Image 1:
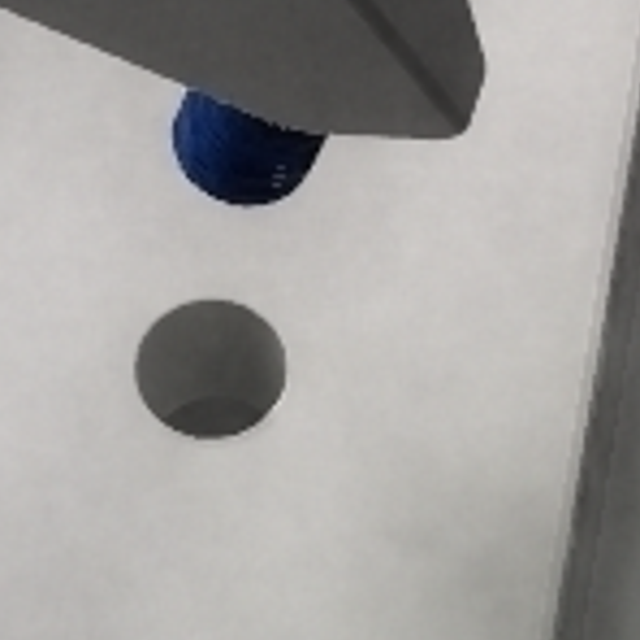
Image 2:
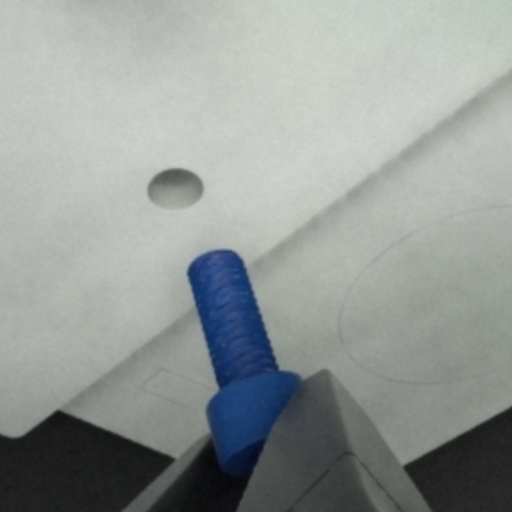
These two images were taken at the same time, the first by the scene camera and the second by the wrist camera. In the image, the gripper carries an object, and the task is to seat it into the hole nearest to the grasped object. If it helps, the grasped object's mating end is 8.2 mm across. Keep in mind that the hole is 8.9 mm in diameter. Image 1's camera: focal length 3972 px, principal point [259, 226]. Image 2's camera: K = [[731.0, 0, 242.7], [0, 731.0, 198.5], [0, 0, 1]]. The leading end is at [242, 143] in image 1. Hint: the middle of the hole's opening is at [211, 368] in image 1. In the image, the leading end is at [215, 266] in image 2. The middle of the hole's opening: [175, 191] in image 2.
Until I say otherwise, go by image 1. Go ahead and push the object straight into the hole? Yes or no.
No. Swing the object's tail end 13° left and 3° to the far side, pivoting on its leading end. Shift the object 2.5 mm left and 4.5 mm to the near side. Then slide it straight in.
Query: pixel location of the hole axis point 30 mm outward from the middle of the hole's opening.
[197, 131]
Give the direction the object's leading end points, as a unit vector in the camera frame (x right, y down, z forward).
[-0.20, 0.41, 0.89]
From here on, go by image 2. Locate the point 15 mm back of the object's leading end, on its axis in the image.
[244, 358]
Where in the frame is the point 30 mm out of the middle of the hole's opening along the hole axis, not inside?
[189, 334]
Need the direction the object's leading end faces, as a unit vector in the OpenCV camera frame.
[-0.28, -0.74, 0.61]
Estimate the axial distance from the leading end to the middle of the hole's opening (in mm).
20.1 mm
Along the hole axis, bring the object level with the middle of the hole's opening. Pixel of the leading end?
[202, 177]
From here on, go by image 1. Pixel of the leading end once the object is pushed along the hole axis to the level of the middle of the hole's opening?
[249, 299]
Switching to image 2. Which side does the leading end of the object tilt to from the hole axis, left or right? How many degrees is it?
left, 8°
